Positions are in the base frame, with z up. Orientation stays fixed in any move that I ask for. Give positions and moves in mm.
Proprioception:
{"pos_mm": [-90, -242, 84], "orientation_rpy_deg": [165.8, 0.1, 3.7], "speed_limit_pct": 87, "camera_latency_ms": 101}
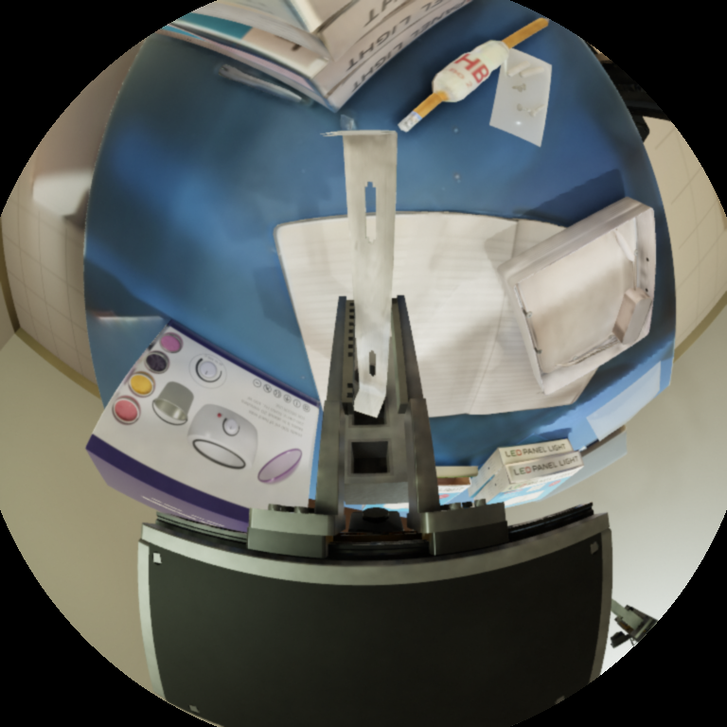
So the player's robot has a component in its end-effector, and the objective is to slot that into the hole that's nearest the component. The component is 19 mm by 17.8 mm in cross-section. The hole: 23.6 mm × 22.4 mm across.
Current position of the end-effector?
[-90, -242, 84]

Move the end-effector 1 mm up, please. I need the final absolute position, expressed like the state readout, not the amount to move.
[-90, -242, 85]
